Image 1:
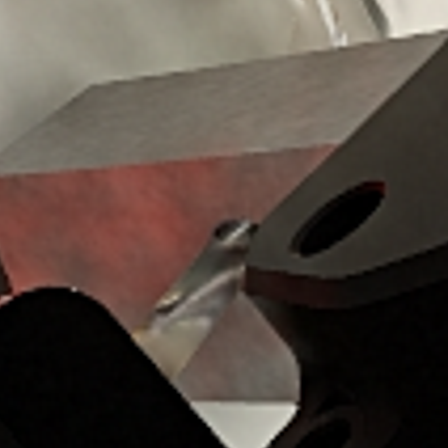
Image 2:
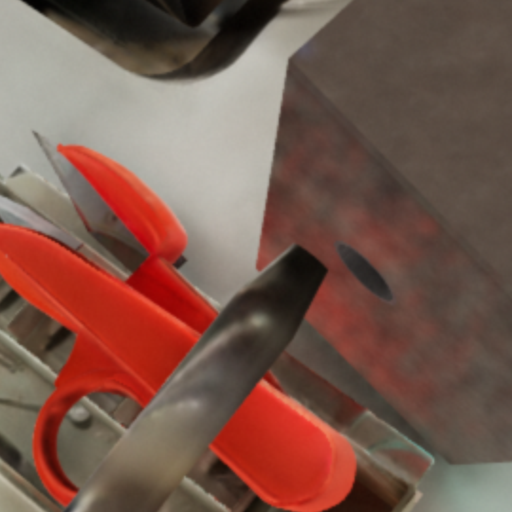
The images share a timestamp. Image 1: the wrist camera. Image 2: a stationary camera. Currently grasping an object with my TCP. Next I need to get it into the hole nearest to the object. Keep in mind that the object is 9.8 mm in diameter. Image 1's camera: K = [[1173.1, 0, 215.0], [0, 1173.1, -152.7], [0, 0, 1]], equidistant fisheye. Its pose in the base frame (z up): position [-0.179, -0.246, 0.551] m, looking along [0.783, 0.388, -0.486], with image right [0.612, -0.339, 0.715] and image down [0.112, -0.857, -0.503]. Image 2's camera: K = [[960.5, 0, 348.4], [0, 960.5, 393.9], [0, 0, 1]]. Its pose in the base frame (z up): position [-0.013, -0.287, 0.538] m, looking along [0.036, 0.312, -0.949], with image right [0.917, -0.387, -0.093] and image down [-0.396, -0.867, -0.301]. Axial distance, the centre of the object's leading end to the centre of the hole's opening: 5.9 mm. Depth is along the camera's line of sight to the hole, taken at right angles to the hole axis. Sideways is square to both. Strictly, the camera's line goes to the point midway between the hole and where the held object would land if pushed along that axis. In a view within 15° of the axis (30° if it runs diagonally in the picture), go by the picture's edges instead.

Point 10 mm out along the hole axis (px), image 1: x=215, y=273
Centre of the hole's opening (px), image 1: x=238, y=247
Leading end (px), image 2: x=310, y=257
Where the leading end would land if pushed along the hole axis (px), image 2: x=341, y=228
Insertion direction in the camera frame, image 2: [0.70, -0.70, 0.15]
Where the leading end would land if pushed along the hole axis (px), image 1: x=263, y=216
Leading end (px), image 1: x=250, y=231
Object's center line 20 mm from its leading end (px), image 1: x=197, y=300
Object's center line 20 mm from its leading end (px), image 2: x=219, y=372

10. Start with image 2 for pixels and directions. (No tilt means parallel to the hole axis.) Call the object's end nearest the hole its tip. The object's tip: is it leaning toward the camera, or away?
toward

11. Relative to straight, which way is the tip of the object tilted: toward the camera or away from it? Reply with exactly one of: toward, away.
toward
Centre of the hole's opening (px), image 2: x=365, y=273

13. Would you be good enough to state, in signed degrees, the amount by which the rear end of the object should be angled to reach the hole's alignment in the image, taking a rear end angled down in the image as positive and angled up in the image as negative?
-8°

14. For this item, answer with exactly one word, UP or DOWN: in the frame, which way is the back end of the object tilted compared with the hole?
DOWN

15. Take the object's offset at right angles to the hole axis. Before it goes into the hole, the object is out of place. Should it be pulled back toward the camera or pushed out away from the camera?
Pushed out
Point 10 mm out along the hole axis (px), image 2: x=316, y=320
